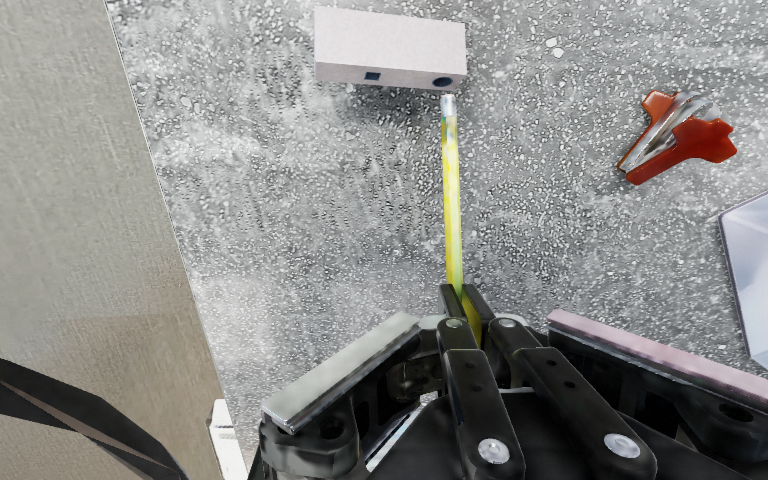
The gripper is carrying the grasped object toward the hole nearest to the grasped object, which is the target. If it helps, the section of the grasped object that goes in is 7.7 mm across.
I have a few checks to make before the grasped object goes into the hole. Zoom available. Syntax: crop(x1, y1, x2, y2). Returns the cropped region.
crop(390, 60, 490, 160)
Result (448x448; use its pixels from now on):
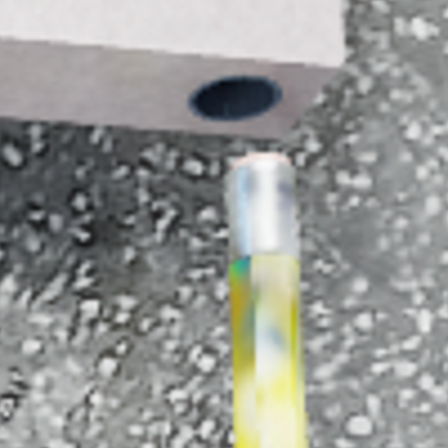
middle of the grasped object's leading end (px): (257, 162)
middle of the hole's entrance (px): (234, 98)
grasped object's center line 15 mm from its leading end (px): (261, 298)
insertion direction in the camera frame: [-0.03, -1.00, 0.07]
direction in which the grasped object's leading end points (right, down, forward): [-0.02, -1.00, 0.05]
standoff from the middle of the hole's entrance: 6.4 mm
